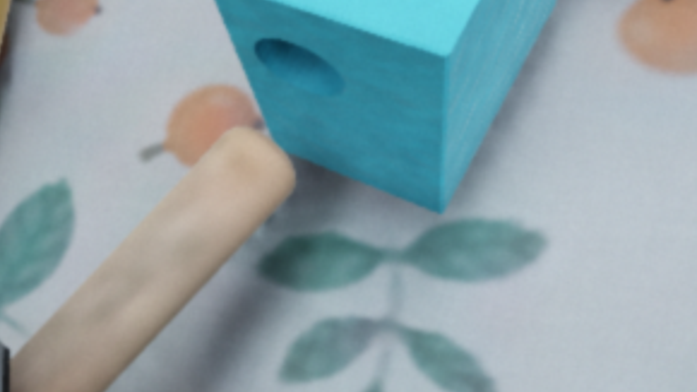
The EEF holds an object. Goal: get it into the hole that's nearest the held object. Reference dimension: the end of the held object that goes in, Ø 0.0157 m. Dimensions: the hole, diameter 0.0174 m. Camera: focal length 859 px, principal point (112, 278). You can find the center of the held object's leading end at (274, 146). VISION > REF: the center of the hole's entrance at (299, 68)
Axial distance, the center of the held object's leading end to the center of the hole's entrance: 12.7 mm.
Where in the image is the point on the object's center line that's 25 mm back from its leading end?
(177, 248)

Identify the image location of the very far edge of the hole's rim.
(290, 84)

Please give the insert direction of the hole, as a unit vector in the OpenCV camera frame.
[0.49, -0.87, 0.06]

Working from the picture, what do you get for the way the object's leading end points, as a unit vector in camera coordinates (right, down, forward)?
[0.69, -0.73, 0.05]

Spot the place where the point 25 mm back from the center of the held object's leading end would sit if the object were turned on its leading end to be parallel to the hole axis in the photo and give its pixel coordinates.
(206, 269)

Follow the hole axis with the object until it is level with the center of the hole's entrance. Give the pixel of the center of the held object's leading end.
(308, 84)

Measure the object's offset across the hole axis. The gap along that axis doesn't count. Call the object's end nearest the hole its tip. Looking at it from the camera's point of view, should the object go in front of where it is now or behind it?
front

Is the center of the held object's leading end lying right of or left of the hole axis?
right

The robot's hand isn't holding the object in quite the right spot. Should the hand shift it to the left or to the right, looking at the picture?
It should shift it to the left.

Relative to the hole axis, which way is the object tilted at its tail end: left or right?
left

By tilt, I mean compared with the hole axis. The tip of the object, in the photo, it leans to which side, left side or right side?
right
